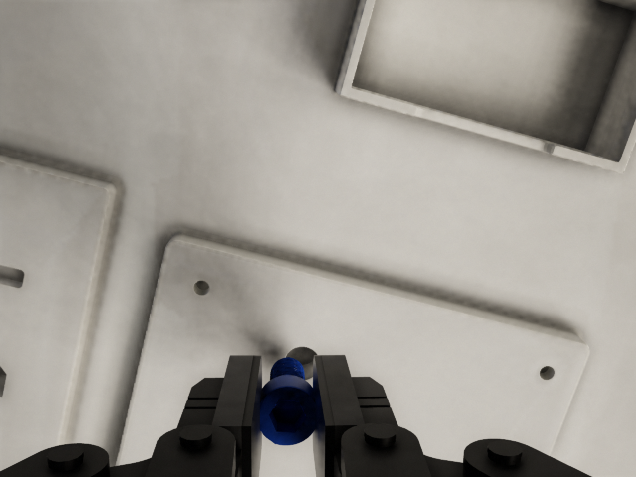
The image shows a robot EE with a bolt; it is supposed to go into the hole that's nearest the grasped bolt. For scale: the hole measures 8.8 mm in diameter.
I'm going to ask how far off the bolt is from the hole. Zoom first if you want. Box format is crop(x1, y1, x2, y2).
crop(210, 310, 350, 450)
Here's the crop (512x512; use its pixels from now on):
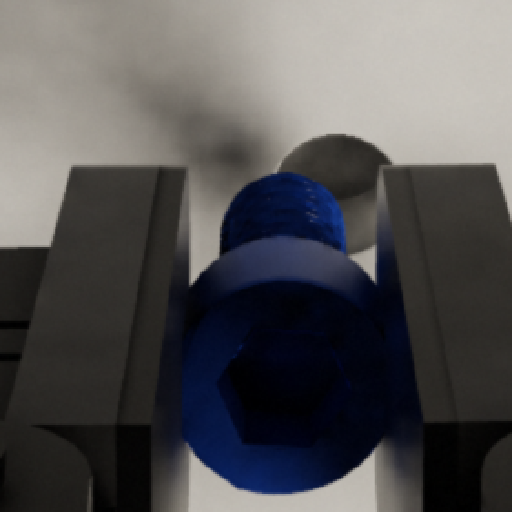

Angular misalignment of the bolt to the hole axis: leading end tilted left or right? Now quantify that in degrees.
Left, 0.8°

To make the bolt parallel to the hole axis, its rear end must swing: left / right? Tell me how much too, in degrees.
Left, 0.8°

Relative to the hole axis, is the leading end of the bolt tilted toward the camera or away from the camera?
Away

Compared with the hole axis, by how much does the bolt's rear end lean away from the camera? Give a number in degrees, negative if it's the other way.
-6.9

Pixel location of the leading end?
(283, 231)

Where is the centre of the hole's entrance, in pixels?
(336, 196)

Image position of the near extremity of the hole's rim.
(337, 136)

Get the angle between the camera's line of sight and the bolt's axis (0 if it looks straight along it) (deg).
18.0°

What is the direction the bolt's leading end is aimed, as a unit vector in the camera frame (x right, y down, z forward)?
[-0.04, -0.13, 0.99]

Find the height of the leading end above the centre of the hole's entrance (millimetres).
5.6 mm

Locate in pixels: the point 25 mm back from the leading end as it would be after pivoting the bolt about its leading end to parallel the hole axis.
(276, 416)

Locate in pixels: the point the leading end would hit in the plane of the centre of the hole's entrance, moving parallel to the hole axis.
(284, 196)

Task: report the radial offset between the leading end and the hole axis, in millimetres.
3.5 mm
